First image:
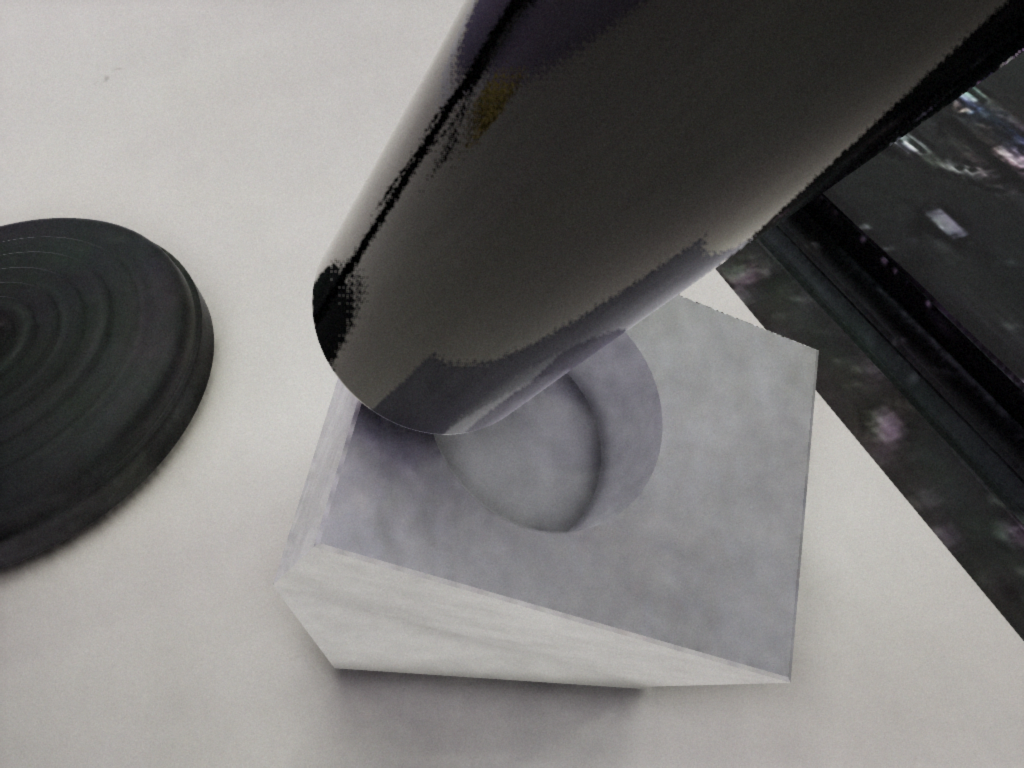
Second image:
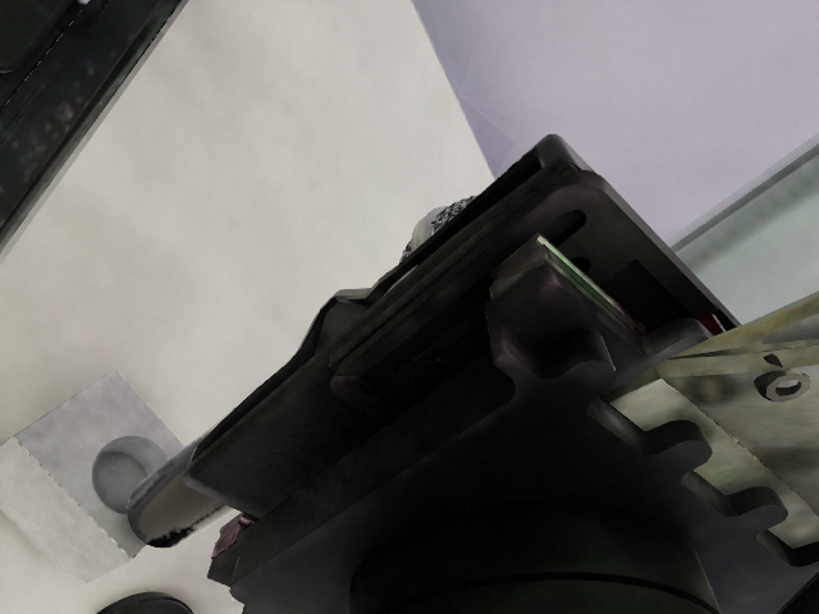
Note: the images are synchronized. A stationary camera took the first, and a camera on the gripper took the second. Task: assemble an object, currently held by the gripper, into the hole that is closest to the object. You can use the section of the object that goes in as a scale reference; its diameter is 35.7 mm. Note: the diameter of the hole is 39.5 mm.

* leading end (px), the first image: [429, 321]
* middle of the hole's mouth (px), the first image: [550, 405]
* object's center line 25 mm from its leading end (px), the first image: [499, 244]
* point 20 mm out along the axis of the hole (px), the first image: [607, 363]
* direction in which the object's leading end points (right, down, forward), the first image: [-0.42, 0.32, 0.85]
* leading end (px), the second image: [163, 510]
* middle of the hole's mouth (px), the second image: [133, 474]
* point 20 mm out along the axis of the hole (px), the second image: [154, 460]
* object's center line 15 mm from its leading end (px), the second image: [177, 501]
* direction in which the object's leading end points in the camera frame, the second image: [-0.67, 0.50, 0.55]
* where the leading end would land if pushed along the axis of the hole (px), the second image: [158, 513]
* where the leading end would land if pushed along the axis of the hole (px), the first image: [421, 332]
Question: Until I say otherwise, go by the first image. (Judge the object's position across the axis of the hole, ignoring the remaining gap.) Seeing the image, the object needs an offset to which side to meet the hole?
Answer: The right
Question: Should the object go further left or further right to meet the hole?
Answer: right
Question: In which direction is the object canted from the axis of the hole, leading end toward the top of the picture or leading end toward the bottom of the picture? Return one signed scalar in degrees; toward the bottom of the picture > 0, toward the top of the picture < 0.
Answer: 1
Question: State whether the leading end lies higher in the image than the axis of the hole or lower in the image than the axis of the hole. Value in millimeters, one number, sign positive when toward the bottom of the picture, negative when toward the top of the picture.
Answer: -9.2
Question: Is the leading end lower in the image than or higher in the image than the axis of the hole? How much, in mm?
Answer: 9.2 mm higher
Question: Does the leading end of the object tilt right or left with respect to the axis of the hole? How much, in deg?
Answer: 4° left
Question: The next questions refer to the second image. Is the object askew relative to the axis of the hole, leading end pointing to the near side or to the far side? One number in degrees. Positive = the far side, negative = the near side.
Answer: 3
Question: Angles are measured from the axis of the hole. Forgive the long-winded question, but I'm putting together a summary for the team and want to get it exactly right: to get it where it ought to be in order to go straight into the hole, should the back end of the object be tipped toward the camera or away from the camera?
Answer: Away
